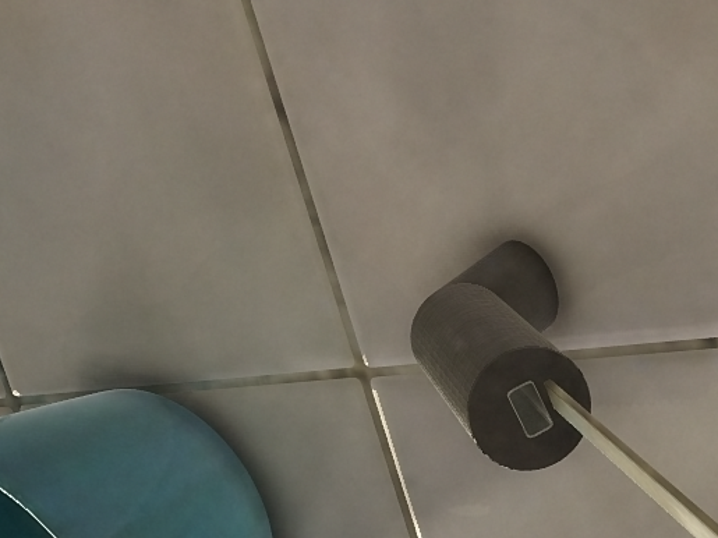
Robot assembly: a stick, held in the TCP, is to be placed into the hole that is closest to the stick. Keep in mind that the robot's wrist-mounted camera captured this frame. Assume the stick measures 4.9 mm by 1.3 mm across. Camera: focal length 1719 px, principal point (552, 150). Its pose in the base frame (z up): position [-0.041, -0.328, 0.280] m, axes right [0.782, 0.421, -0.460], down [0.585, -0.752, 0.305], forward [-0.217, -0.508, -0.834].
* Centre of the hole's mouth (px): (530, 409)
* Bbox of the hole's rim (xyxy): [507, 381, 552, 437]
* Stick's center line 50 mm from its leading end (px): (664, 493)
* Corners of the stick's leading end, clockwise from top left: (543, 382), (550, 378), (561, 406), (554, 409)
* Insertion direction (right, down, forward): [-0.23, -0.09, 0.97]
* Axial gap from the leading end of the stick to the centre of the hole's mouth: 1.7 mm
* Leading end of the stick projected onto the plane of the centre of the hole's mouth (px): (550, 391)
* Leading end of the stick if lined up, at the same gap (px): (532, 412)
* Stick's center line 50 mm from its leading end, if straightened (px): (641, 482)
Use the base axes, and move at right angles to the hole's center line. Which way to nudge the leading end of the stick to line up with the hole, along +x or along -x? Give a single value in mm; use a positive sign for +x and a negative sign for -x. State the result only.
-0.7
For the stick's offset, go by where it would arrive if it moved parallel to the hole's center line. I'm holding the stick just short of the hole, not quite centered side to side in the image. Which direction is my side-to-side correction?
Leftward.
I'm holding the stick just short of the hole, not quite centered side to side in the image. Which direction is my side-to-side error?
Rightward.
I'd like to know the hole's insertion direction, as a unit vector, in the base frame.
[-0.44, -0.52, -0.73]
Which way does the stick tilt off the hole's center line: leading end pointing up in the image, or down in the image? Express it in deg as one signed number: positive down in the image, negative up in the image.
-2
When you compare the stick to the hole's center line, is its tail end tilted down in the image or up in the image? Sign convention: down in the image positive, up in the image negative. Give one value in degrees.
2
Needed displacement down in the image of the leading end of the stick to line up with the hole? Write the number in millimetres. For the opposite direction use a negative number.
2.7
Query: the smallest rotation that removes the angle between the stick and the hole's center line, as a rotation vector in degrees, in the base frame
[1, -3, 2]
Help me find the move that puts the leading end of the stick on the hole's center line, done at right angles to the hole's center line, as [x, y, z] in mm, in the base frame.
[-0.7, -3.1, 2.7]
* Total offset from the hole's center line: 4.2 mm
